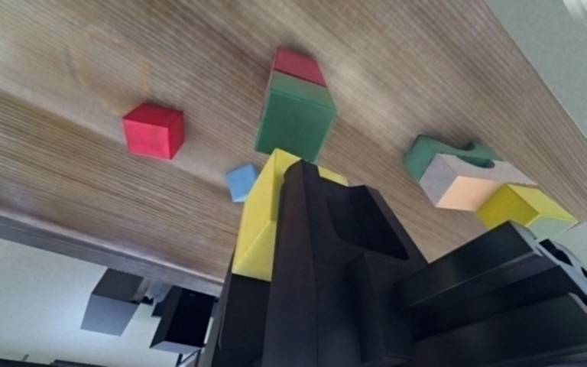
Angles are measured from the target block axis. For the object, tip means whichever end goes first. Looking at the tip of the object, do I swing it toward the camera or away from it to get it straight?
Away

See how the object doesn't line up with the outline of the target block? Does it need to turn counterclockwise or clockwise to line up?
counterclockwise

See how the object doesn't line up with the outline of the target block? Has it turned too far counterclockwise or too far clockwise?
clockwise

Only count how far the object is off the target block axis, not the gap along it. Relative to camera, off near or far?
Far

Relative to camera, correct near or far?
Near
